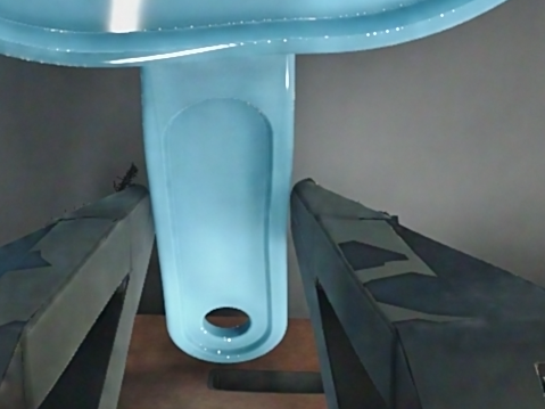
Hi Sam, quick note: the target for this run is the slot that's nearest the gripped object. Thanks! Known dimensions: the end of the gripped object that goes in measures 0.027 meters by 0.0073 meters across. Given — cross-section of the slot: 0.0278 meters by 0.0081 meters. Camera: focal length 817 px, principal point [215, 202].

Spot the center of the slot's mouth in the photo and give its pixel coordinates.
[272, 381]
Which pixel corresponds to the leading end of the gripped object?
[226, 353]
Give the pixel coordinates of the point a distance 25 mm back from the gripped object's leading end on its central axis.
[225, 284]
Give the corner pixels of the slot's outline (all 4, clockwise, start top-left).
[214, 369], [331, 372], [332, 394], [211, 390]
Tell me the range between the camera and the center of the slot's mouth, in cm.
19.6 cm
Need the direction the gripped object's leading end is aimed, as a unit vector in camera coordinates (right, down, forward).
[0.02, 0.72, 0.70]
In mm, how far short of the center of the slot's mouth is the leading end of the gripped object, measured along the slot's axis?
5.8 mm
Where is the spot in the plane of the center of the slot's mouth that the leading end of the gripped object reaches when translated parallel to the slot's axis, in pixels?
[227, 373]
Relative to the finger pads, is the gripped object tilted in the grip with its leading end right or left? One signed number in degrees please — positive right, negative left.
-1
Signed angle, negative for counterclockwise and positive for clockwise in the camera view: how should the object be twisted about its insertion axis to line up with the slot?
4°
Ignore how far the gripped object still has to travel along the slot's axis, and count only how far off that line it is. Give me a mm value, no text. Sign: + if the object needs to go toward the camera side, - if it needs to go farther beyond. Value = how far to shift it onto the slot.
3.3
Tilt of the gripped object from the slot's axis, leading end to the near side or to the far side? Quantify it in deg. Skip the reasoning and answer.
Far side, 20°
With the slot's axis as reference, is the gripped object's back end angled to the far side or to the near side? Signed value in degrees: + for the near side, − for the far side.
20
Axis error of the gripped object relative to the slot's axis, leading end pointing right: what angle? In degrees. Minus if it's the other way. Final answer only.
-1
